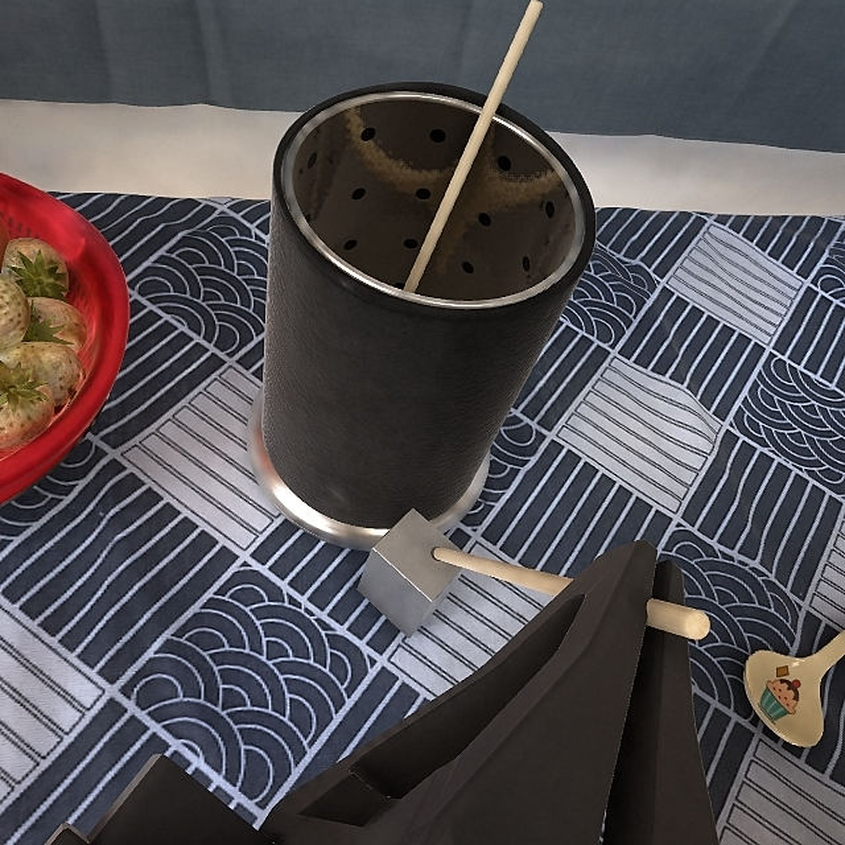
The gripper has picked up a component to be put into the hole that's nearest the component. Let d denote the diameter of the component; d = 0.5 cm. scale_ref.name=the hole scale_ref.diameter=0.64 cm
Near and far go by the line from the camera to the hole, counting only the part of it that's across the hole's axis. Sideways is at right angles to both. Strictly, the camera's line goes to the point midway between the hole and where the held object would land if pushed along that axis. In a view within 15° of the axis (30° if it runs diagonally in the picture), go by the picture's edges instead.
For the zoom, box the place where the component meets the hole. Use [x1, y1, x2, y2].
[360, 450, 500, 590]
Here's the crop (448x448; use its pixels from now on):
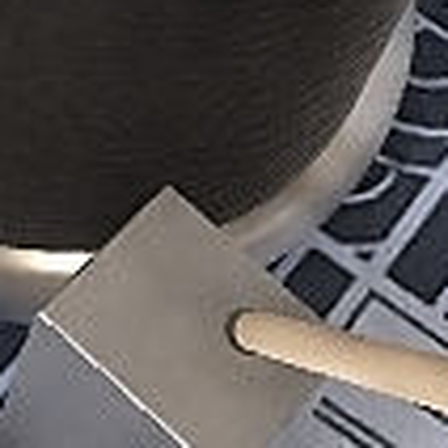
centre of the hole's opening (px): (249, 330)
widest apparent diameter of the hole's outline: 51 px
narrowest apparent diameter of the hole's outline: 46 px
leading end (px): (253, 330)
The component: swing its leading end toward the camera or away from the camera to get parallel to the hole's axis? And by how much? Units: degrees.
toward, 22°
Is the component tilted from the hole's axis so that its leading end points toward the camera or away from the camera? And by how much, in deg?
away, 22°
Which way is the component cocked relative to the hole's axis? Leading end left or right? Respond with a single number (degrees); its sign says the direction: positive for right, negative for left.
-11
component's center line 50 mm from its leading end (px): (346, 356)
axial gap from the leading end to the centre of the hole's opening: 1.0 mm
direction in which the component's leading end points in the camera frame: [-0.17, 0.11, 0.98]
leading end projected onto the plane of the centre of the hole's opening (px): (251, 333)
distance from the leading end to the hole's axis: 0.4 mm
